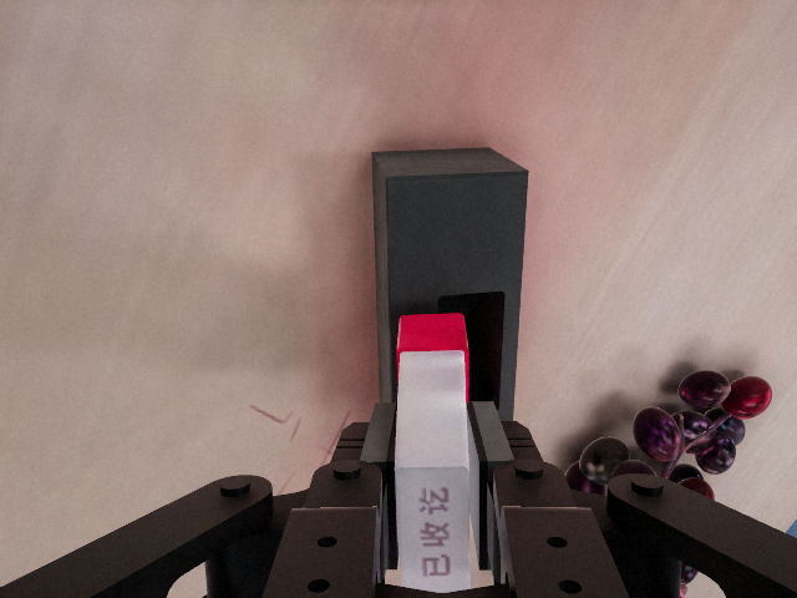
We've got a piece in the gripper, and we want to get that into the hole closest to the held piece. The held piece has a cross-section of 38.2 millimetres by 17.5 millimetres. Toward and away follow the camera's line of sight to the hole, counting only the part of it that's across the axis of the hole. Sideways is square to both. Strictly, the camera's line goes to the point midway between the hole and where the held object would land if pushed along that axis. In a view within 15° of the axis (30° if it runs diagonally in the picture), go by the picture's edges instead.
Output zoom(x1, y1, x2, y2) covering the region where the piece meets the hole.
zoom(220, 180, 590, 550)
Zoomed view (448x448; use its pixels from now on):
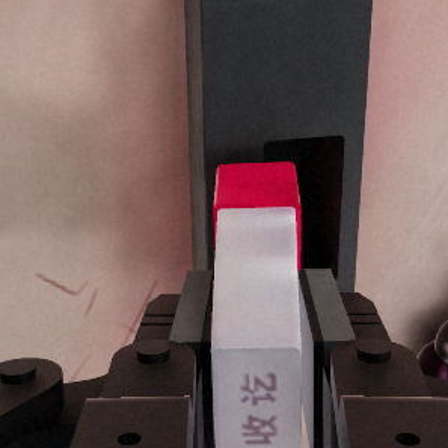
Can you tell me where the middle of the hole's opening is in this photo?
(302, 214)
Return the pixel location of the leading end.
(257, 237)
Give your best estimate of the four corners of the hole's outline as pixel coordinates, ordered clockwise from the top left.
(263, 140), (345, 135), (337, 281), (261, 287)
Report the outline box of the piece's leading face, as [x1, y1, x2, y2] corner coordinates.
[216, 161, 295, 307]
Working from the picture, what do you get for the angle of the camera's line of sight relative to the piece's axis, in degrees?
28°
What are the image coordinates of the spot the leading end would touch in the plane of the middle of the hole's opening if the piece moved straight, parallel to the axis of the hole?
(250, 219)
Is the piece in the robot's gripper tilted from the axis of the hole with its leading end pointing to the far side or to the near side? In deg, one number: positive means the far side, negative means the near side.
4
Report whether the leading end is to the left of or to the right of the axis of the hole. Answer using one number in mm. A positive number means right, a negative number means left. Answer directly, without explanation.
-12
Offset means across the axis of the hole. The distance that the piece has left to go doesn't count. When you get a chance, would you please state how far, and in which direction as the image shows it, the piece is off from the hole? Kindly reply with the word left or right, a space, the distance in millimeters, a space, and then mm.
left 12 mm
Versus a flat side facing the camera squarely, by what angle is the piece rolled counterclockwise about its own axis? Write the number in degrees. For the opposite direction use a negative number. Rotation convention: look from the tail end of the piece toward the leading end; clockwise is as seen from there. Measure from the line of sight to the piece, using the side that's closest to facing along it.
0
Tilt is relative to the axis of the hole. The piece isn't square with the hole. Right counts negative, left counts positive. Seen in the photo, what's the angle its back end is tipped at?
9°
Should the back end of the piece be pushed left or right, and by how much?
Right, 9°
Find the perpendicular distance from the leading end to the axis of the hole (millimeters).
13 mm
